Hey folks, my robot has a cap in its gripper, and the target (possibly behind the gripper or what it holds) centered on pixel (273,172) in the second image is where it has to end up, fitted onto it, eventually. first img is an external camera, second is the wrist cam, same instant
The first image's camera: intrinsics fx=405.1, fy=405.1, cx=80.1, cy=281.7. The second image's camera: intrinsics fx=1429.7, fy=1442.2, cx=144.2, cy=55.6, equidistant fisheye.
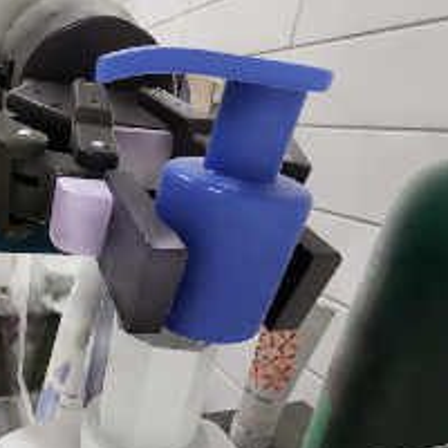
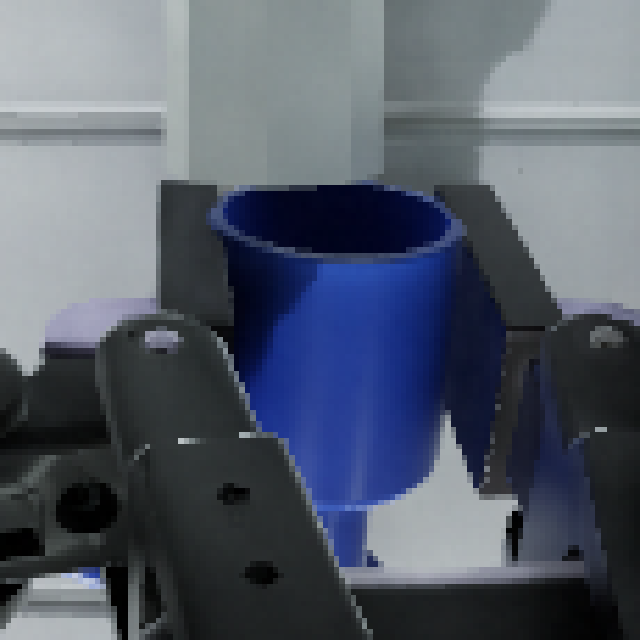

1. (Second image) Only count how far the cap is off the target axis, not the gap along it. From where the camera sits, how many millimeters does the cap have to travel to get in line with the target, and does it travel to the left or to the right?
7.4 mm, to the left

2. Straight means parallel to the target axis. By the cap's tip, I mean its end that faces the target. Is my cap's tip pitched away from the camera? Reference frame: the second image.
No.

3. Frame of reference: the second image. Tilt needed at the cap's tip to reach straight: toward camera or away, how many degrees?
Away, 9.3°

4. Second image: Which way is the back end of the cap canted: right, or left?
It's canted left.

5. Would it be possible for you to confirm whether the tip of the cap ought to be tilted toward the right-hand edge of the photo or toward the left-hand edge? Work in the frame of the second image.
It ought to be tilted toward the left-hand edge.

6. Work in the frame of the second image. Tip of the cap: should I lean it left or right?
Left.
